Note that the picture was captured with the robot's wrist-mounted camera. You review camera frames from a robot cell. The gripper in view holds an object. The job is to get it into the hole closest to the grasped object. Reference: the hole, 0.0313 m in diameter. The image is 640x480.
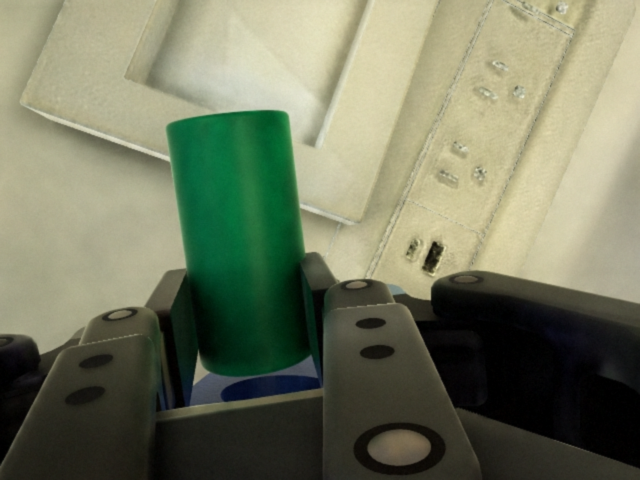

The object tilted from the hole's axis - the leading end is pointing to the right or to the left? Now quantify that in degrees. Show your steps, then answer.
Leading end at [259, 355]
50 mm back along its center line: [232, 158]
If it were straight, that would be at [256, 158]
The difference has a component of 22.8 px to the left
At about 4.06 px/mm, that's 22.8 / 4.06 = 5.6 mm
Its back end leans asin(5.6 / 50) = 6° that way, so its leading end points to the right
=> right, 6 degrees
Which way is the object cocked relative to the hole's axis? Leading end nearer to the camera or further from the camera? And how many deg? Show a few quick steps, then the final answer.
If it were straight, the object would be seen about 77° from end-on
It's seen about 71° from end-on
Its back end leans 77 - 71 = 6° nearer to the camera, so its leading end points further from the camera
=> further, 6 degrees
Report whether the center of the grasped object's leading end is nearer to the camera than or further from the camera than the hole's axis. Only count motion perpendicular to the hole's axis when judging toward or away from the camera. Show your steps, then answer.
Leading end at [259, 355], hole at [279, 391]
Gap along the axis ≈ 11.2 mm
Pushed straight in, it lands at [260, 398]
Its miss has a component of 6.4 px nearer to the camera
Scale that way ≈ 1.17 px/mm
Offset = 6.4 / 1.17 = 5.5 mm
=> nearer
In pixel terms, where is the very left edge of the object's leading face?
[201, 363]
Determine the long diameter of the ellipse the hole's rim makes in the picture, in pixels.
117 px
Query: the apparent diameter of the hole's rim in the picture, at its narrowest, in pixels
36 px
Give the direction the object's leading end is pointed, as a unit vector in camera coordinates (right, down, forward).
[0.12, 0.98, 0.14]
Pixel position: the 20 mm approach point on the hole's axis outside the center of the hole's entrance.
[278, 316]
